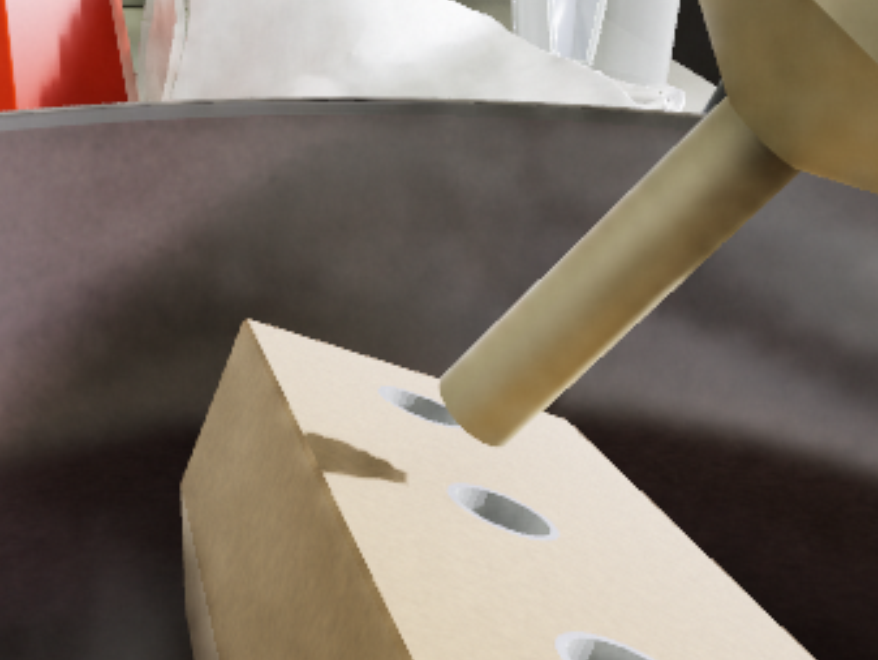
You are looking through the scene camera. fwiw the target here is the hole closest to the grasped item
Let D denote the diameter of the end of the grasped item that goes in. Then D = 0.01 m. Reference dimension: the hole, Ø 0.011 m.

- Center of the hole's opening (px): [503, 511]
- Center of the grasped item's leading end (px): [474, 409]
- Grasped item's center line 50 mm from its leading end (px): [824, 75]
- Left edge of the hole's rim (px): [455, 490]
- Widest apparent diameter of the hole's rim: 103 px
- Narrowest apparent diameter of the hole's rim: 28 px
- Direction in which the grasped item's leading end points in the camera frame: [-0.64, 0.66, 0.39]
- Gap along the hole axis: 8.9 mm
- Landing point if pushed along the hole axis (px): [444, 484]
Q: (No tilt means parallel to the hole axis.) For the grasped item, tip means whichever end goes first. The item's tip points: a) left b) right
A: a
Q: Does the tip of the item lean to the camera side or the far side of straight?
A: It leans to the far side, by 16.4°.
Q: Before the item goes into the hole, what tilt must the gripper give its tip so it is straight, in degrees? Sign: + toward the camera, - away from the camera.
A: +16.4°
